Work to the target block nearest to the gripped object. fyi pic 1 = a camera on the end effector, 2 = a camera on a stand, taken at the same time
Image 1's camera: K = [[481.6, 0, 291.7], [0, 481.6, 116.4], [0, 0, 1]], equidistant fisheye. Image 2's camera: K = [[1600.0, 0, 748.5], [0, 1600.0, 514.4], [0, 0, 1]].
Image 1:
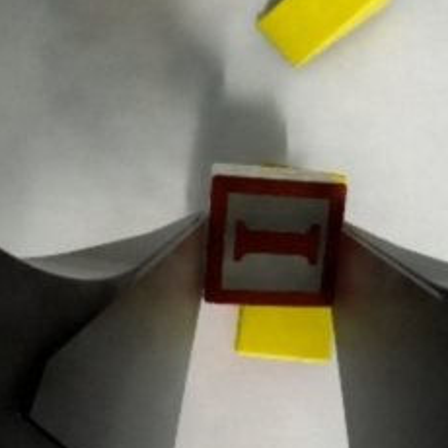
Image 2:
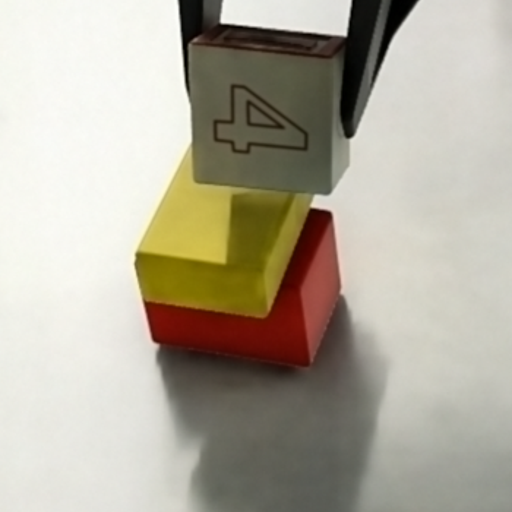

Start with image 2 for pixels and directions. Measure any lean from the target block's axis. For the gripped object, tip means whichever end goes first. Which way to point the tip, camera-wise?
Away from the camera.

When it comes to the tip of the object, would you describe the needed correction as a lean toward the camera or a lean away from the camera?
Away

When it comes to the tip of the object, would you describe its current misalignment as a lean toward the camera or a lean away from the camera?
Toward

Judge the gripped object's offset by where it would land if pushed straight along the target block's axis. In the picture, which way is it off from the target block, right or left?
right

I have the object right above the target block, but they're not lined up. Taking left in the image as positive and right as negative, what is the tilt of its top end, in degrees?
-5°

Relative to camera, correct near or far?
Far

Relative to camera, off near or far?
Near

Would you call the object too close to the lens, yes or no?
Yes
